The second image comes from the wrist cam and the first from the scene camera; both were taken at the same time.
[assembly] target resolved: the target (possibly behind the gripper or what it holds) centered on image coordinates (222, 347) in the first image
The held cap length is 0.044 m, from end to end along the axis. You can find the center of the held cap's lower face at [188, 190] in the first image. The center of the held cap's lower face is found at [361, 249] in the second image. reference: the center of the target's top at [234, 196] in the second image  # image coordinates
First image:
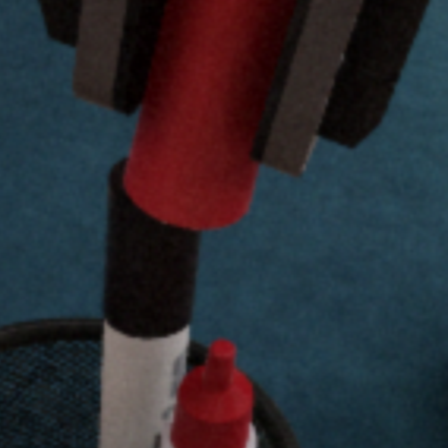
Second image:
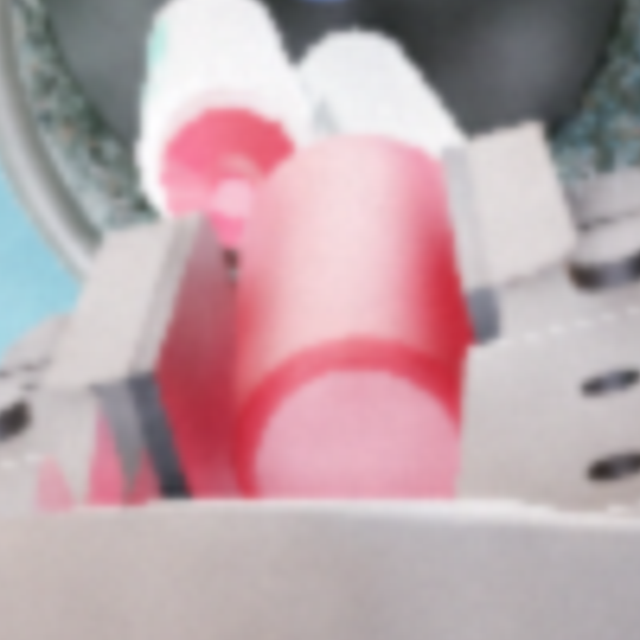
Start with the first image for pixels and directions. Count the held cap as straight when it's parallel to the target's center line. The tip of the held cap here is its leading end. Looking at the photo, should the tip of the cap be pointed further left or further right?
It should be pointed further right.
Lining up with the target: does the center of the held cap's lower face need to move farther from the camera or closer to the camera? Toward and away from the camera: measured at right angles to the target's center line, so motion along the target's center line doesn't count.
closer
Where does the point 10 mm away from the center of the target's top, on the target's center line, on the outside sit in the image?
[226, 302]
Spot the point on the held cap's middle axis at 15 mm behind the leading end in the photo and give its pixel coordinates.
[210, 99]
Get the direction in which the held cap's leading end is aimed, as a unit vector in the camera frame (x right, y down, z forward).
[-0.31, 0.77, 0.56]
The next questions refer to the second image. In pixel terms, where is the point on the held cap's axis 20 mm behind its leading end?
[360, 334]
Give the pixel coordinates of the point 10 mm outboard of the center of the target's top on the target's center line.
[241, 215]
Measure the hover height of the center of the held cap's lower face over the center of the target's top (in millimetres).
27.6
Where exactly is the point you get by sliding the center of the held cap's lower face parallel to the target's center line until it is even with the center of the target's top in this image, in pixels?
[327, 195]
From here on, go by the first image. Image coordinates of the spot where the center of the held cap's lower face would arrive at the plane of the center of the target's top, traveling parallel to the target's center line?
[181, 327]
